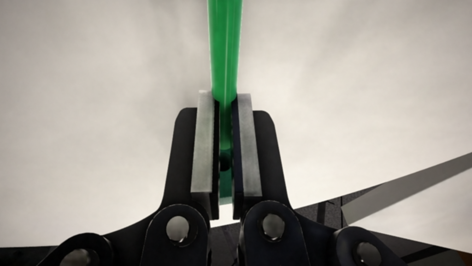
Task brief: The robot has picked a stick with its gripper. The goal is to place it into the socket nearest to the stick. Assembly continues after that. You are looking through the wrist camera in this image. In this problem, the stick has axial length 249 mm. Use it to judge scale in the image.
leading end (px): (223, 141)
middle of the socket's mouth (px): (222, 161)
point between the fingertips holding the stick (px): (223, 112)
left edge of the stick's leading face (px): (214, 141)
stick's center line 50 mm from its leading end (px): (227, 20)
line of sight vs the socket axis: 15°
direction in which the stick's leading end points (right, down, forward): [-0.06, 0.61, 0.79]
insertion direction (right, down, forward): [-0.06, 0.37, 0.93]
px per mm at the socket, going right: 2.0
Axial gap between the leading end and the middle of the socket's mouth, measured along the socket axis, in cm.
Can't tell exactly when looking along the axis: roughly 1.80 to 3.10 cm. A side view would settle it.
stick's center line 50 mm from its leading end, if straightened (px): (226, 61)
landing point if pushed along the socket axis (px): (223, 156)
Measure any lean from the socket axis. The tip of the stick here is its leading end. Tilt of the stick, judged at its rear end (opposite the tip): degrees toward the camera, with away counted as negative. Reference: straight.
-16°
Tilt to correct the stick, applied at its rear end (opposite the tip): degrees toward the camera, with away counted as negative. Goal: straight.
16°
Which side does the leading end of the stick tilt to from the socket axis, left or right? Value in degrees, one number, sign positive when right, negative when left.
0
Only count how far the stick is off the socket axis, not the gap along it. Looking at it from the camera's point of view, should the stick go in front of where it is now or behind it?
front
